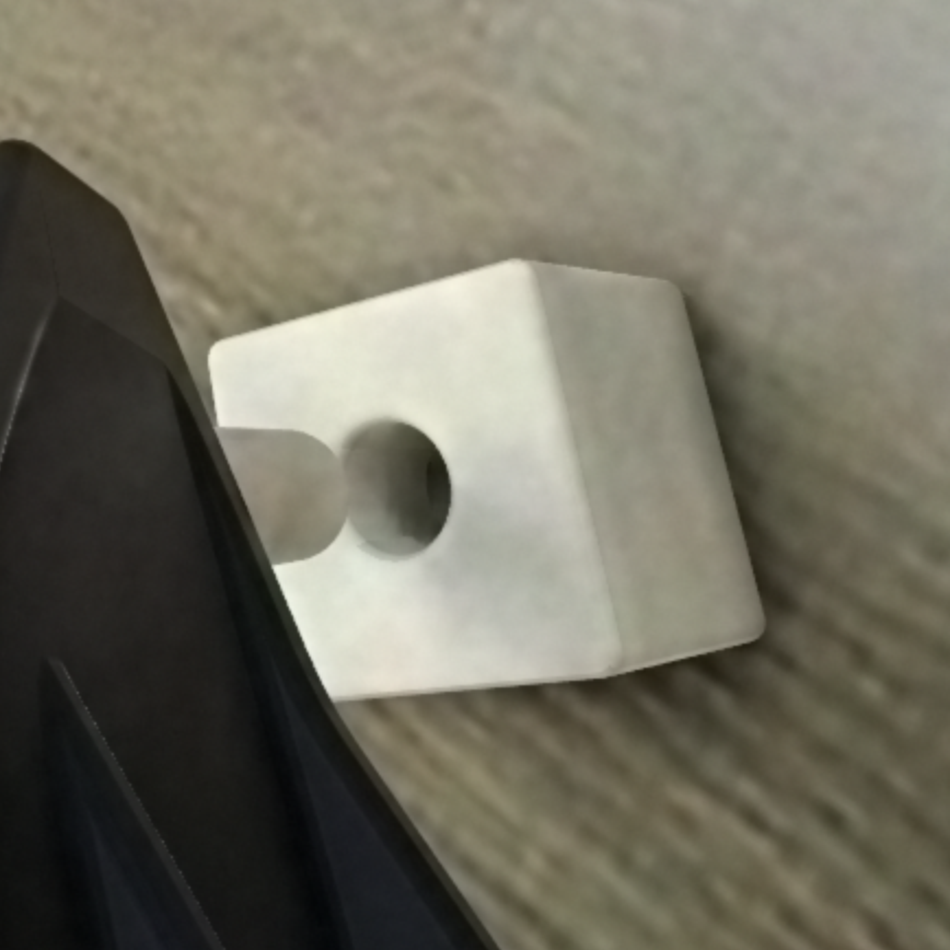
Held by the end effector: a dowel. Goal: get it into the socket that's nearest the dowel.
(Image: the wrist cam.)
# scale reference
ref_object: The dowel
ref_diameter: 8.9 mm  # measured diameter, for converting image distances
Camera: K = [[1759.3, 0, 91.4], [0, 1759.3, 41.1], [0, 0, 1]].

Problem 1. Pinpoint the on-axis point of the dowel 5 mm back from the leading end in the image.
(266, 496)
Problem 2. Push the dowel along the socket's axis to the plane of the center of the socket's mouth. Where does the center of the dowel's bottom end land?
(383, 489)
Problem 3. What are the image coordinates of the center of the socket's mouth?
(386, 488)
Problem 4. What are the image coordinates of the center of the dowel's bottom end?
(289, 494)
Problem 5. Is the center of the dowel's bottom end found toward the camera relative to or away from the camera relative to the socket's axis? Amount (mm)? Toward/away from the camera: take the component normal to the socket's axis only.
0 mm
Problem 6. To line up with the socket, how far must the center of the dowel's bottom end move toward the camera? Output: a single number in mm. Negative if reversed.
0
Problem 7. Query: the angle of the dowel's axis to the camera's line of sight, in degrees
18°
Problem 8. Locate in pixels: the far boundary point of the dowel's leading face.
(229, 498)
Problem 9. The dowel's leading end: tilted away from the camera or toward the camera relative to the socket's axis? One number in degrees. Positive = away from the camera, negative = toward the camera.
17
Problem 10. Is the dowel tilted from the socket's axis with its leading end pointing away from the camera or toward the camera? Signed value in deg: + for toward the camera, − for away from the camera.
-17
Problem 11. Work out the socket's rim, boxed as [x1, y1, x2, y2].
[329, 418, 447, 560]
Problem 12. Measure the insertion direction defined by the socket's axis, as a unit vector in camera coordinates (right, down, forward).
[0.65, 0.16, 0.74]
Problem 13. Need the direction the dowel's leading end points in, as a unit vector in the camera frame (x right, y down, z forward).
[0.40, 0.21, 0.89]
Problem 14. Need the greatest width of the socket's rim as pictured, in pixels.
142 px
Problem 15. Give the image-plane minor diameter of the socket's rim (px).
117 px
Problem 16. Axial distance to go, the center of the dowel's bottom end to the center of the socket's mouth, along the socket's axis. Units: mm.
12 mm
